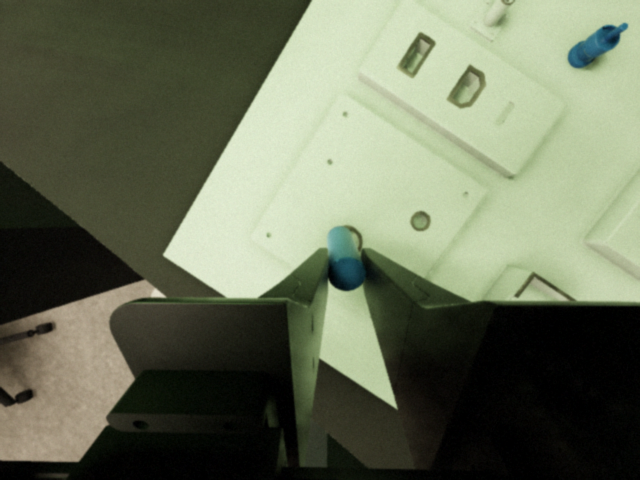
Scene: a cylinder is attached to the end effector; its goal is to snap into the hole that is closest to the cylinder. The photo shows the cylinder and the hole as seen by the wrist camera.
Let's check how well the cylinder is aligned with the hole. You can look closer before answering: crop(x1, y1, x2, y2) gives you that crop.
crop(300, 200, 400, 300)
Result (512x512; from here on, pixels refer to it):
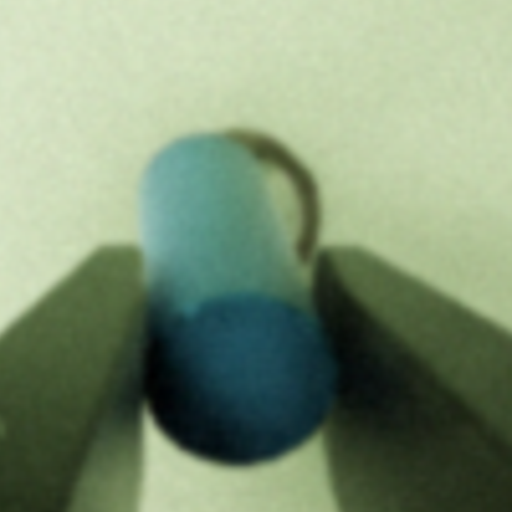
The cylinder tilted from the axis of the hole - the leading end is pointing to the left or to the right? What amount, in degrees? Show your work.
Leading end at [202, 195]
30 mm back along its center line: [221, 290]
If it were straight, that would be at [214, 219]
The difference has a component of 8.1 px to the right
At about 10.36 px/mm, that's 8.1 / 10.36 = 0.8 mm
Its tail end leans asin(0.8 / 30) = 2° that way, so its leading end points to the left
Final answer: left, 2 degrees
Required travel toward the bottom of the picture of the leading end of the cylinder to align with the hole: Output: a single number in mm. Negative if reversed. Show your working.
Leading end at [202, 195], hole at [234, 218]
Gap along the axis ≈ 6.1 mm
Pushed straight in, it lands at [201, 191]
Its miss has a component of 26.4 px toward the top of the picture
Scale that way ≈ 7.84 px/mm
Offset = 26.4 / 7.84 = 3.4 mm
Final answer: 3.4
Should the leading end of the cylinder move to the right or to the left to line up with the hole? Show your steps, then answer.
Leading end at [202, 195], hole at [234, 218]
Gap along the axis ≈ 6.1 mm
Pushed straight in, it lands at [201, 191]
Its miss has a component of 34.0 px to the left
Scale that way ≈ 7.89 px/mm
Offset = 34.0 / 7.89 = 4.3 mm
Final answer: right
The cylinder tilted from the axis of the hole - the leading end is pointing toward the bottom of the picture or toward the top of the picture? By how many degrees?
up, 14 degrees
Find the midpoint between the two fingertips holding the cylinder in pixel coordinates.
[212, 300]
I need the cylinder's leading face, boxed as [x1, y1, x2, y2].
[137, 132, 268, 256]
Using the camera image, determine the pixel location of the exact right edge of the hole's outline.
[303, 218]
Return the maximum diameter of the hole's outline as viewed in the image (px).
136 px
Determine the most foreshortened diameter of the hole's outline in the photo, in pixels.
133 px
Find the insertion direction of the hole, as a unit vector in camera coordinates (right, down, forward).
[0.05, -0.08, 1.00]
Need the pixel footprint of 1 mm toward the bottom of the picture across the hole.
7.8
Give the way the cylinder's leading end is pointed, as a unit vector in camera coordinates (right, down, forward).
[0.02, -0.32, 0.95]
